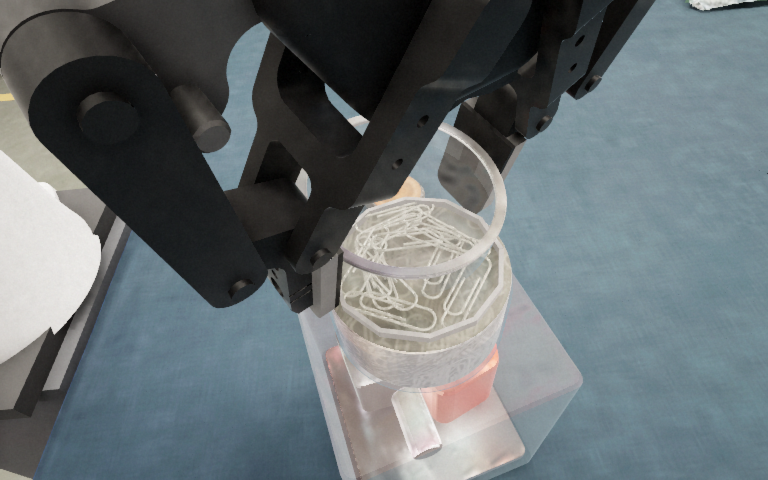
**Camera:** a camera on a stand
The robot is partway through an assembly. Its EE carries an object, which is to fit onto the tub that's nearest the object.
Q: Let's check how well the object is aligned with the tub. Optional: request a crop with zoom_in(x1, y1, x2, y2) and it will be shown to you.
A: zoom_in(220, 70, 630, 480)
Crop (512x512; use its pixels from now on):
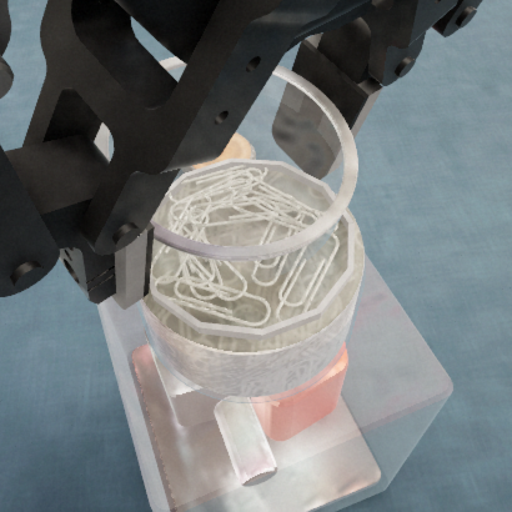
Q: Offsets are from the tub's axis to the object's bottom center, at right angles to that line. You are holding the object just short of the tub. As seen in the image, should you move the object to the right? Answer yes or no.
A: Yes
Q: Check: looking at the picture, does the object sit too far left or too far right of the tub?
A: Too far left
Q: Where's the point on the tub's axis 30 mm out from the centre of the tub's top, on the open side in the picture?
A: (241, 149)
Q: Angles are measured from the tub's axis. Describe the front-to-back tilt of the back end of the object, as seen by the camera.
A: Leaning toward the camera
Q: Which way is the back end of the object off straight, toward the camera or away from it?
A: Toward the camera, by 7°.
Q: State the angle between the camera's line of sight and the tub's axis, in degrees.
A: 37°
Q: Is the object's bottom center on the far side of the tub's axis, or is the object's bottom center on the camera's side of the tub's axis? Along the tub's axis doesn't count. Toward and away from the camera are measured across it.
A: far side
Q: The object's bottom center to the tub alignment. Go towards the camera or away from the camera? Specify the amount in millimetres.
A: towards, 12.1 mm
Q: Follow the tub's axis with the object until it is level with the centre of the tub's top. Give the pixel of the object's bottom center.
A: (224, 199)
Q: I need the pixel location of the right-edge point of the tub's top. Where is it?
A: (355, 229)
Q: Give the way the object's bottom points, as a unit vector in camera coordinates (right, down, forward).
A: [-0.09, 0.54, 0.84]
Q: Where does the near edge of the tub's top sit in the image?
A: (252, 335)
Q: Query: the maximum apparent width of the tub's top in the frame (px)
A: 218 px
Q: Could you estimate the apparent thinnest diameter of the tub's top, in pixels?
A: 175 px
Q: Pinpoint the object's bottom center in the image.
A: (222, 172)
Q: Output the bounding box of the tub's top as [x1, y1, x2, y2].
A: [136, 158, 354, 333]
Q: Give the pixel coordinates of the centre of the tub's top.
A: (244, 235)
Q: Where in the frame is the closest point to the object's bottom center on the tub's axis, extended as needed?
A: (243, 209)
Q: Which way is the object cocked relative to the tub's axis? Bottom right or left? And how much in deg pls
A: left, 10°
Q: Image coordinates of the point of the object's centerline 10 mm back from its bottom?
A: (227, 147)
